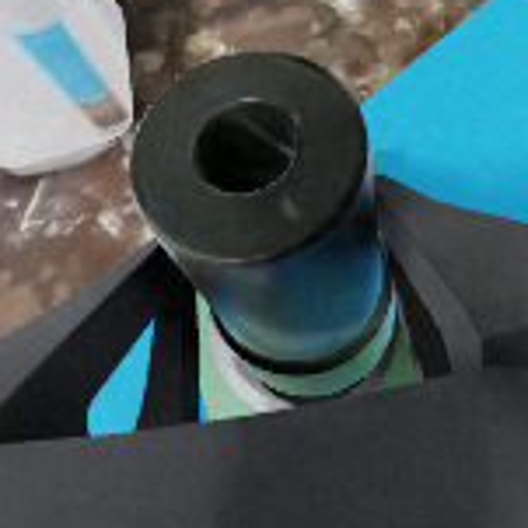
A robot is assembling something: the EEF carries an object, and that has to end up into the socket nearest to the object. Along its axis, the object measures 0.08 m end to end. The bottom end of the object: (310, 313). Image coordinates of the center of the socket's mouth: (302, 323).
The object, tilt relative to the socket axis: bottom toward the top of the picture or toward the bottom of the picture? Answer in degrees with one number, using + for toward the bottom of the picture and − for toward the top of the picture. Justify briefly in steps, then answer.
Bottom at (310, 313)
50 mm back along its center line: (278, 230)
If it were straight, that would be at (288, 274)
The difference has a component of 45.4 px toward the top of the picture
At about 5.14 px/mm, that's 45.4 / 5.14 = 8.8 mm
Its rear end leans asin(8.8 / 50) = 10° that way, so its bottom points toward the bottom of the picture
=> 10
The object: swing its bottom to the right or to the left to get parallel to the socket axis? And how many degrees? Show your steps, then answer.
Bottom at (310, 313)
50 mm back along its center line: (278, 230)
If it were straight, that would be at (288, 274)
The difference has a component of 11.0 px to the left
At about 5.26 px/mm, that's 11.0 / 5.26 = 2.1 mm
Its rear end leans asin(2.1 / 50) = 2° that way, so its bottom points to the right
=> left, 2°
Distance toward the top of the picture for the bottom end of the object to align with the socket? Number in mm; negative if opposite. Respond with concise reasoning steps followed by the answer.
Bottom at (310, 313), socket at (302, 323)
Gap along the axis ≈ 14.7 mm
Pushed straight in, it lands at (315, 321)
Its miss has a component of 2.4 px toward the top of the picture
Scale that way ≈ 3.51 px/mm
Offset = 2.4 / 3.51 = 0.7 mm
=> -0.7
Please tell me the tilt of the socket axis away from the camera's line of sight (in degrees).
9°
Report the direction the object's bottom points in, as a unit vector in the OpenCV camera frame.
[0.13, 0.51, 0.85]
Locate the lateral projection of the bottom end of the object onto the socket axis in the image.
(297, 316)
